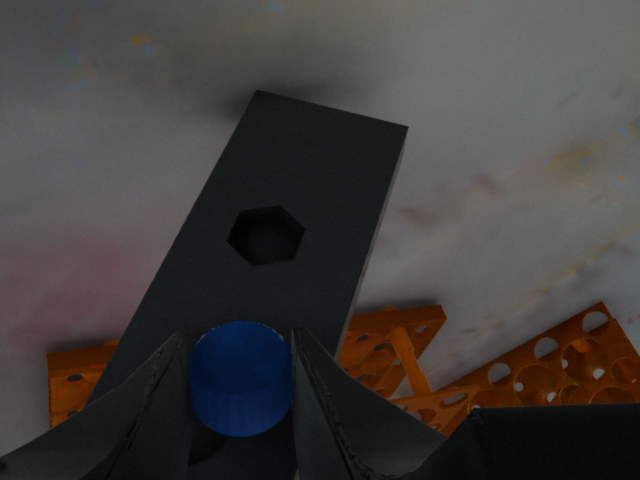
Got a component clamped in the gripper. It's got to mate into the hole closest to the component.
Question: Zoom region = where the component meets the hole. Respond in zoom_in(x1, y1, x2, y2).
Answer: zoom_in(30, 90, 420, 480)
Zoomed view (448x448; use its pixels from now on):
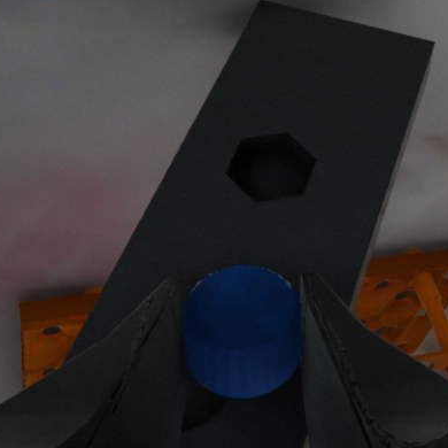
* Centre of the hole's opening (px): (178, 376)
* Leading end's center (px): (244, 347)
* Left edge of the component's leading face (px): (186, 359)
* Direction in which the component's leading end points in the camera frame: [-0.03, 0.74, 0.67]
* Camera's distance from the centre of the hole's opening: 17.7 cm
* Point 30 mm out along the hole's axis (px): (160, 310)
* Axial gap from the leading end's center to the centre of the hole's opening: 22.9 mm
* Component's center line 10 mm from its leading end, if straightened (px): (242, 323)
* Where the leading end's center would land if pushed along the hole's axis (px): (249, 393)

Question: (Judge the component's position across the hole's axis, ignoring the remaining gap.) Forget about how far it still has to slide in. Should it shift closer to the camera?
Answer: No

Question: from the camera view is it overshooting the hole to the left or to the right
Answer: to the right

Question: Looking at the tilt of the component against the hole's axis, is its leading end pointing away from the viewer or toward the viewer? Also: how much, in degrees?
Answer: 11 degrees toward
